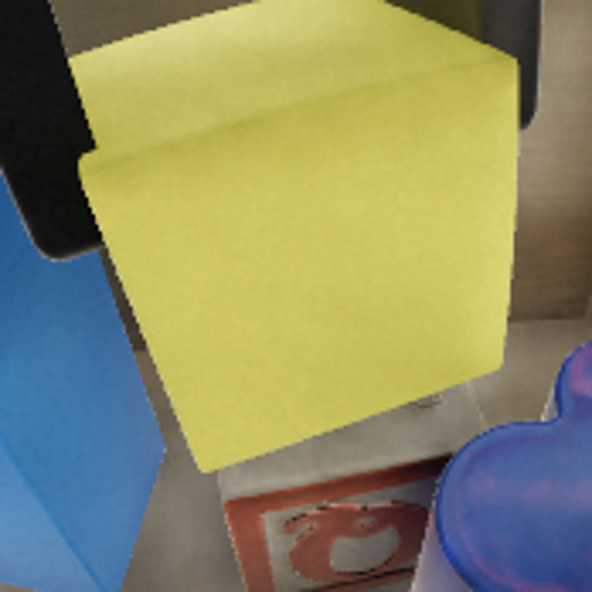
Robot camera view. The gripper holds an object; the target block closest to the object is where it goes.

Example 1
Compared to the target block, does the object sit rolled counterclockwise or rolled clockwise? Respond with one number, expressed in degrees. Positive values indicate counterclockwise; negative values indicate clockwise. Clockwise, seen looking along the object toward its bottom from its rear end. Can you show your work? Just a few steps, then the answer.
Across its bottom, its midline runs from (170, 367) to (432, 280)
Matched to the target block, that would run from (168, 356) to (439, 290)
So it's rolled about 7° counterclockwise
Answer: 7
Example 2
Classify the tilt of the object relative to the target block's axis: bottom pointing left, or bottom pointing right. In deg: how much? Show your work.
Bottom at (306, 322)
20 mm back along its center line: (273, 151)
If it were straight, that would be at (290, 152)
The difference has a component of 16.9 px left
At about 11.6 px/mm, that's 16.9 / 11.6 = 1.5 mm
Its rear end leans asin(1.5 / 20) = 4° that way, so its bottom points right
Answer: 4 degrees right
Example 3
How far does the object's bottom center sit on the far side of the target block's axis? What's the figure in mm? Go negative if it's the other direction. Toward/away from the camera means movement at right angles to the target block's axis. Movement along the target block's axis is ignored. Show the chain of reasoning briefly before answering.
Bottom at (306, 322), target block at (331, 367)
Gap along the axis ≈ 8.4 mm
Pushed straight on, it lands at (310, 376)
Its miss has a component of 7.5 px to the near side
Scale that way ≈ 6.39 px/mm
Offset = 7.5 / 6.39 = 1.2 mm
Answer: -1.2
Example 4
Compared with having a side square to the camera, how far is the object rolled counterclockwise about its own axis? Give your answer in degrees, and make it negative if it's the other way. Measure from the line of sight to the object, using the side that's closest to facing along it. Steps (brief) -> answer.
Across its bottom, its midline runs from (170, 367) to (432, 280)
Square to the camera, that would run from (168, 346) to (443, 299)
So it's rolled about 13° counterclockwise
Answer: 13
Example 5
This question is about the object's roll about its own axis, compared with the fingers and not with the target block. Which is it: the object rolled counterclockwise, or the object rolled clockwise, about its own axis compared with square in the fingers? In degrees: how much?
2 degrees clockwise
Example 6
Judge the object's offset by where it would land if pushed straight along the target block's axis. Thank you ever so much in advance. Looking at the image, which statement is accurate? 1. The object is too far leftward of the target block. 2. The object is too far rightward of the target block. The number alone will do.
1
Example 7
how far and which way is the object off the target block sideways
2.5 mm left
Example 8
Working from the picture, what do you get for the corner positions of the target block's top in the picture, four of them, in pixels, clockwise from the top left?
(191, 307), (409, 266), (502, 444), (221, 504)
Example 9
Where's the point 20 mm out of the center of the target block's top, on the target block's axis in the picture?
(324, 222)
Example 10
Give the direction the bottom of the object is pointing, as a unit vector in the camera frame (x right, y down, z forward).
[0.24, 0.67, 0.70]
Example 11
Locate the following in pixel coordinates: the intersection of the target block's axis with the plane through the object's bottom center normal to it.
(329, 313)
